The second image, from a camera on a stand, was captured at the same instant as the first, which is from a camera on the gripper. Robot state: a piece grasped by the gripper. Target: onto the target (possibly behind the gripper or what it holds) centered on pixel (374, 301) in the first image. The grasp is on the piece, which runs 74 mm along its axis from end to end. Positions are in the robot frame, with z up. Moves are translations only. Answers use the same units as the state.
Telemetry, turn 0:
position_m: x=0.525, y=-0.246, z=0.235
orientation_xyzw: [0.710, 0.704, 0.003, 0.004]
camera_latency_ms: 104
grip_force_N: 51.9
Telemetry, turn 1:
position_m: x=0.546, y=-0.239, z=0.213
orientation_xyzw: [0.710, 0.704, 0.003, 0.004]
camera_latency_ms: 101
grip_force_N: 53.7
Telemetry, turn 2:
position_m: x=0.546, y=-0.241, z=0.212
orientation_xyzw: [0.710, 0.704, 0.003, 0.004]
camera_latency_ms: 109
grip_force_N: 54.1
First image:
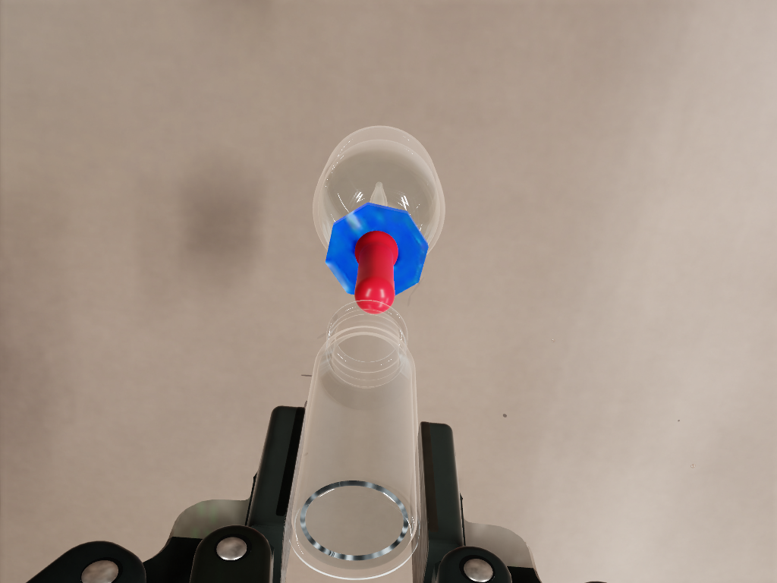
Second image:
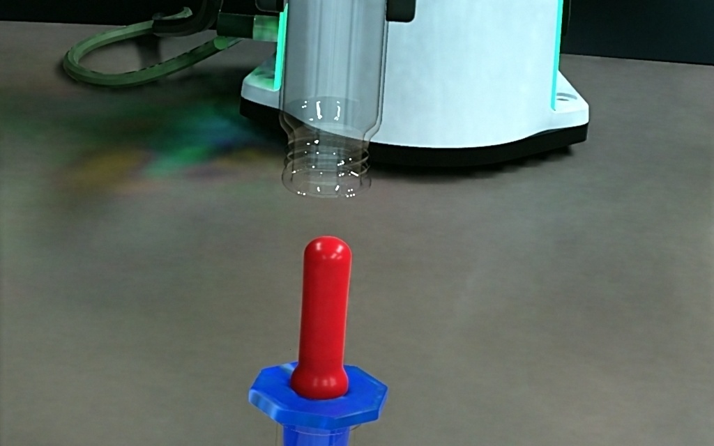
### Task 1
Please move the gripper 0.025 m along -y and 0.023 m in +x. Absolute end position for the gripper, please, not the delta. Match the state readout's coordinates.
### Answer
x=0.569, y=-0.266, z=0.212
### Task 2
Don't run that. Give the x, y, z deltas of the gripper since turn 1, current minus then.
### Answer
x=0.000, y=-0.002, z=-0.001
